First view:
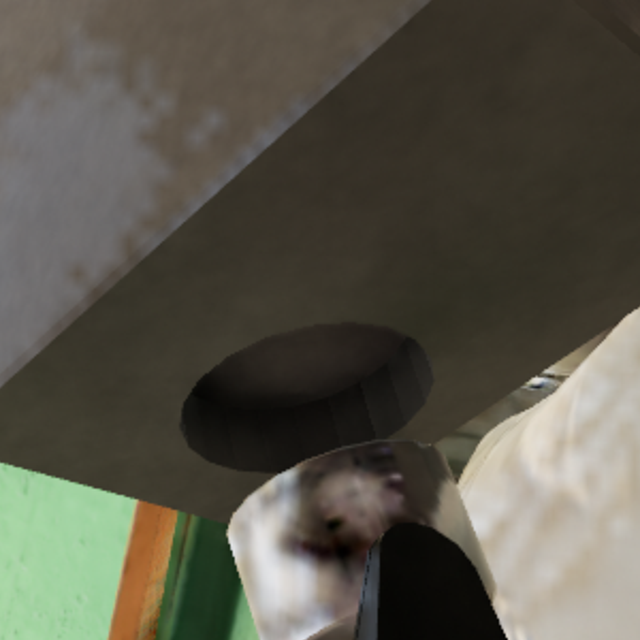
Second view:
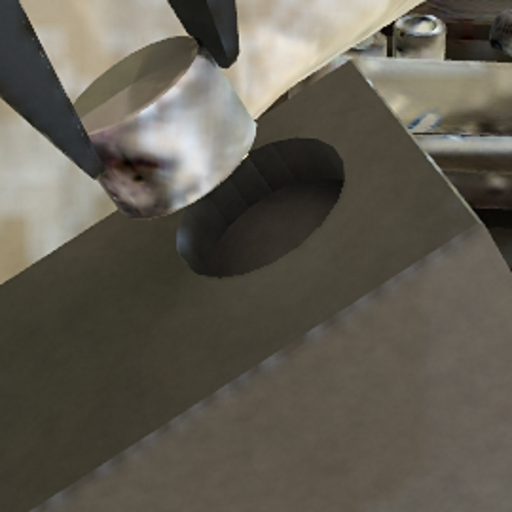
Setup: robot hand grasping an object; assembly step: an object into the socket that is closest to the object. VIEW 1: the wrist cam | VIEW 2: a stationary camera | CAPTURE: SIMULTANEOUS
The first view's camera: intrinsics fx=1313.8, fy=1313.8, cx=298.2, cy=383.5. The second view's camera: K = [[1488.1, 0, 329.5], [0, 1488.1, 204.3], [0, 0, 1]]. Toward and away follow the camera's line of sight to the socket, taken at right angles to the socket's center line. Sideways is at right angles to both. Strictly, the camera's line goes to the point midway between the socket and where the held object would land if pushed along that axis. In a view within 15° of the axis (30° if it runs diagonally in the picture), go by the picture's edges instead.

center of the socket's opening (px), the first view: (308, 403)
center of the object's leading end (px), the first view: (335, 494)
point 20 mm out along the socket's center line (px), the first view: (362, 609)
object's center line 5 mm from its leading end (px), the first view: (356, 551)
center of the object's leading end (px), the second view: (189, 168)
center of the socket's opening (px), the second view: (259, 205)
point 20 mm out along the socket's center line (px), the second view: (175, 83)
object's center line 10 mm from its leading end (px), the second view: (141, 99)
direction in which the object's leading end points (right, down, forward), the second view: [0.48, 0.74, 0.47]
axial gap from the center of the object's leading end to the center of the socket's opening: 12.6 mm
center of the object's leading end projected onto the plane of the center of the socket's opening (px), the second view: (242, 242)
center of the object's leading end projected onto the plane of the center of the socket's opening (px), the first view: (301, 365)

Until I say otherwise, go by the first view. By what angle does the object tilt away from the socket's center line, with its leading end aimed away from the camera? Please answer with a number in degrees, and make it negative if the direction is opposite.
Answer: -6.0

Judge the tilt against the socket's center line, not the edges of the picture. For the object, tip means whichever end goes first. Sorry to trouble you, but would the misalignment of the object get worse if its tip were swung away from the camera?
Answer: No

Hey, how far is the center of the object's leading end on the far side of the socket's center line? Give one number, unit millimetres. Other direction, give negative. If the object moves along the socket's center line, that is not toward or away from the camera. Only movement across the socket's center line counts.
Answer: -6.1

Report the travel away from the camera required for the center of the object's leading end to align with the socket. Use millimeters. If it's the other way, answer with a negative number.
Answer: 6.1

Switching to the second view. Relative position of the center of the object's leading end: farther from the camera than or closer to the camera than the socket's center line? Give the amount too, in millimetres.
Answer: closer, 4.5 mm

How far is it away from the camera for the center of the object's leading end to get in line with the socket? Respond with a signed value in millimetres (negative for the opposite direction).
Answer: 4.5

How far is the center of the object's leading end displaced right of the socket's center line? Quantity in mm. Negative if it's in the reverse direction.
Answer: -4.1
